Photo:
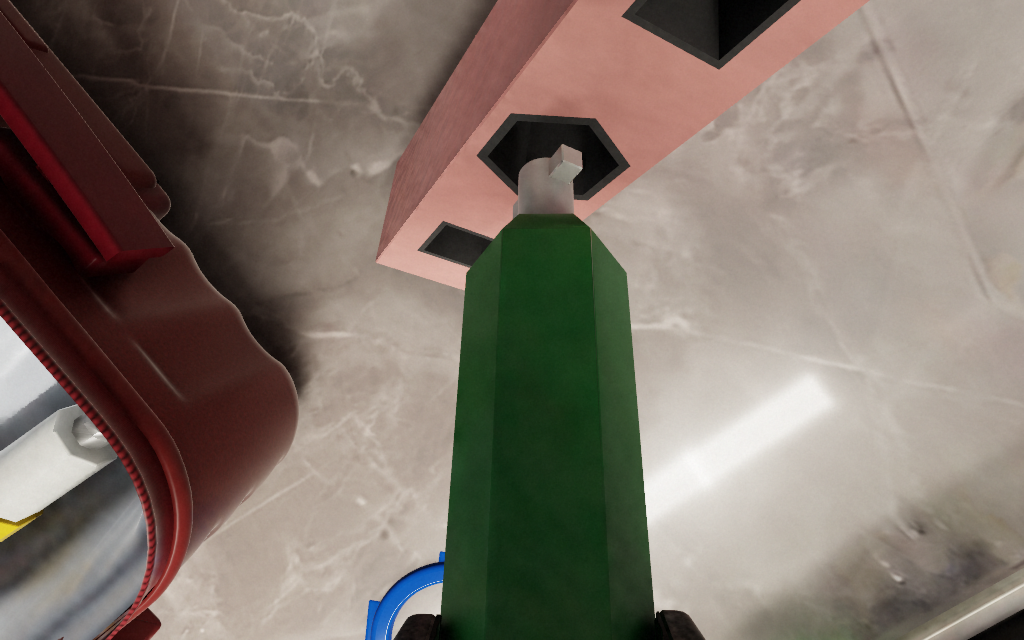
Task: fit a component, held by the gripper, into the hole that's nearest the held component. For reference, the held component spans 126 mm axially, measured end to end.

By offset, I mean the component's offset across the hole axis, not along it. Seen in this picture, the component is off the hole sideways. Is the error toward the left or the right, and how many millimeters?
Toward the left, 1 mm
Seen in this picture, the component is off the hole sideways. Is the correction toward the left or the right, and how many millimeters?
Toward the right, 1 mm
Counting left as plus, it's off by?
1 mm
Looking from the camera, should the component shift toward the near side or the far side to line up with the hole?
Far side
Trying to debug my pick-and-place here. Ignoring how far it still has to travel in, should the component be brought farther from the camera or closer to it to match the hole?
Farther
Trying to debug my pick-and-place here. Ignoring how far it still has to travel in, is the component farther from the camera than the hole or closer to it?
Closer
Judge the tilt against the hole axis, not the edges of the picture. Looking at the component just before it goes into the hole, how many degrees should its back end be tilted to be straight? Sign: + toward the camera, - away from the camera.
-9°
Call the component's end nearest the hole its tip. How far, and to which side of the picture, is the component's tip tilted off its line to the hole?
5° to the left
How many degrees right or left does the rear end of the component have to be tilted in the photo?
5° left.
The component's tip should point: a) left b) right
b
